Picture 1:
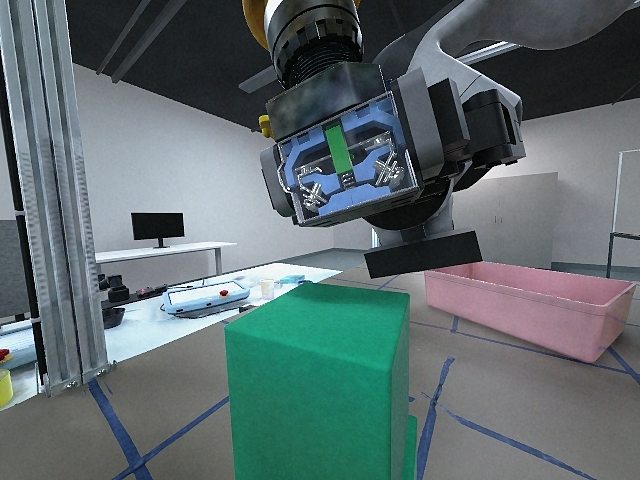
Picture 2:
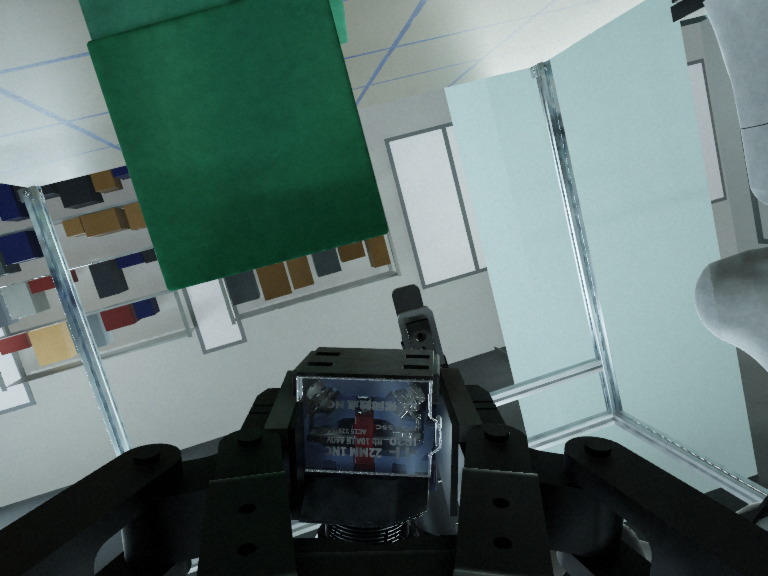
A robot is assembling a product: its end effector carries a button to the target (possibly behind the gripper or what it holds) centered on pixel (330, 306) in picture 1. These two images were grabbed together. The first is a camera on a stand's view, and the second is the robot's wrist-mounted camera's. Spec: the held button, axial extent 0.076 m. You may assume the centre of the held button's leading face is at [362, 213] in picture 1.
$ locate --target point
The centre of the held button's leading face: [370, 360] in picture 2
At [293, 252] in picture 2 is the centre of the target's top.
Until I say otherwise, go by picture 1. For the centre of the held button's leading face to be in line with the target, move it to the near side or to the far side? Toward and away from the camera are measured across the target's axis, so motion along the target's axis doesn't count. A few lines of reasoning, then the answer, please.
Picture 1: leading end at [362, 213], target at [330, 306]
Picture 2: leading end at [370, 360], target at [293, 252]
Let g be the gap along the axis, d the offset away from picture 1's camera, and s the offset to the right in picture 1
s ≈ 10.7 mm
In picture 1 it looks 27.5 mm out along the axis: 0.93 g + 0.37 d - 0.03 s = 27.5
In picture 2 it looks 10.8 mm across the axis (right is positive): -0.47 d + 0.88 s = 10.8
Solving: g = 31.1 mm, d = -2.9 mm
=> Far side
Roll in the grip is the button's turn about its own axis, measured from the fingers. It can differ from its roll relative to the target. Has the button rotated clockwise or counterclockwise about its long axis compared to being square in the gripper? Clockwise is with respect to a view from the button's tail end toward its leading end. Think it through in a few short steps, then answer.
Across its leading end, its midline runs from [311, 228] to [421, 195]
Square in the fingers, that would run from [314, 228] to [422, 194]
So it's rolled about 7° counterclockwise
=> Counterclockwise
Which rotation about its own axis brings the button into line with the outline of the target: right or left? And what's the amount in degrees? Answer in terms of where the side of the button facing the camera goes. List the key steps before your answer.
Across its leading end, its midline runs from [311, 228] to [421, 195]
Matched to the target, that would run from [313, 228] to [422, 194]
So it's rolled about 7° right
=> Left, 7 degrees
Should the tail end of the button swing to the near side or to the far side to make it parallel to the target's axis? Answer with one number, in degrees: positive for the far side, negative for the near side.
-6
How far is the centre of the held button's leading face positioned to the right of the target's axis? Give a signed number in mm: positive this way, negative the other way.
10.7
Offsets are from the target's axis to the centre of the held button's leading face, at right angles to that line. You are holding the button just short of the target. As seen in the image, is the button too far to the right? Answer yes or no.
Yes
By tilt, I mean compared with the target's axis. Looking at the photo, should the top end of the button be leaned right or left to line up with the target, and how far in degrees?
Right, 14°
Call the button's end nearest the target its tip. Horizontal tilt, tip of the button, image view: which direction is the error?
Right
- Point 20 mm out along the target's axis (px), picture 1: [329, 248]
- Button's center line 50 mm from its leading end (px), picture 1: [321, 62]
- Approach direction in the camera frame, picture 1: [0.02, 1.00, 0.09]
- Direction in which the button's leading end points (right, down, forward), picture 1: [0.25, 0.97, -0.04]
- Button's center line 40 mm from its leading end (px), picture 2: [369, 509]
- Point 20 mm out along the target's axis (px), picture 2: [316, 329]
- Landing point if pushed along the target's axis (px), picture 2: [336, 241]
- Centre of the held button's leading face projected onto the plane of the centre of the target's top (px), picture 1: [362, 310]
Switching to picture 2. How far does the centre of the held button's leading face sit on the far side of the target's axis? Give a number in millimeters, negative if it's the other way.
-2.0
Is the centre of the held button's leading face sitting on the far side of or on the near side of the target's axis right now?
Near side
